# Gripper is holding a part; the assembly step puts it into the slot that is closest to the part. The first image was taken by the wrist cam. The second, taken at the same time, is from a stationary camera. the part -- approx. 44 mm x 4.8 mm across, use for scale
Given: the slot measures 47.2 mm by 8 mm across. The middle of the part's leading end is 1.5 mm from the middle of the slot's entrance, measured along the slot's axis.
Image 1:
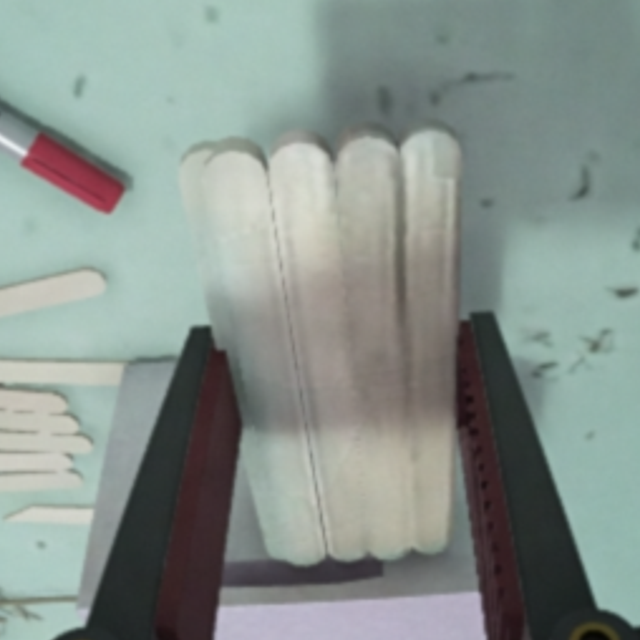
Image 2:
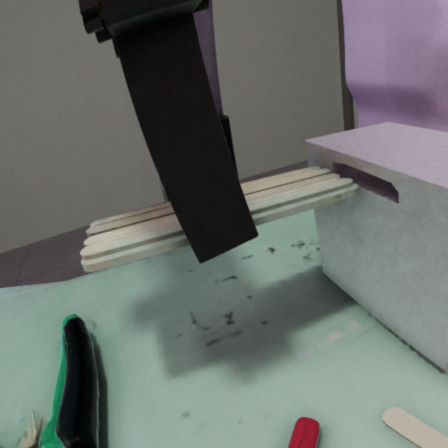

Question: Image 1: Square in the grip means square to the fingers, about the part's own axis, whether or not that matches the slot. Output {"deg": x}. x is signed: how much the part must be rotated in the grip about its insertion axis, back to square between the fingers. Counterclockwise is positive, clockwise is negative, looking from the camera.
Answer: {"deg": -3}
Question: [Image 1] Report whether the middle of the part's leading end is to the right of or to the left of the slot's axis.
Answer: right
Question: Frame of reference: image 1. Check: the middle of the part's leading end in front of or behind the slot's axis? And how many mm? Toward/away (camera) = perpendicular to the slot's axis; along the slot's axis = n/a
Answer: 0 mm
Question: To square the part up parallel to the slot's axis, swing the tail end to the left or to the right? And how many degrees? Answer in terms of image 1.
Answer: 0 degrees
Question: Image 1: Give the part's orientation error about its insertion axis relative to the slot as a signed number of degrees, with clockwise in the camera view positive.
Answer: -2°
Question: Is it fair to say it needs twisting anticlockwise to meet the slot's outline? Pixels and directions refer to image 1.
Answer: No
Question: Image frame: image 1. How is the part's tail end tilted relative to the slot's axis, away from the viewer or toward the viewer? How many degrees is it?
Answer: 1 degree toward
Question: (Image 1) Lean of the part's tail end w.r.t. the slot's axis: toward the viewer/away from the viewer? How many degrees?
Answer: 1 degree toward
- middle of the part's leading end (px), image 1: [361, 554]
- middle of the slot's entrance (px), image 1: [285, 572]
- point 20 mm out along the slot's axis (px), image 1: [273, 524]
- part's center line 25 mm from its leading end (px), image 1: [354, 492]
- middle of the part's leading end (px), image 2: [336, 176]
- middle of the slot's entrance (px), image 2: [361, 179]
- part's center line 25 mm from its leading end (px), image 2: [287, 189]
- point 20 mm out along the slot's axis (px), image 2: [320, 192]
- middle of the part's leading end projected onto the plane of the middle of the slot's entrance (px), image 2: [339, 175]
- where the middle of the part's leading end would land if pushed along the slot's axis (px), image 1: [362, 557]
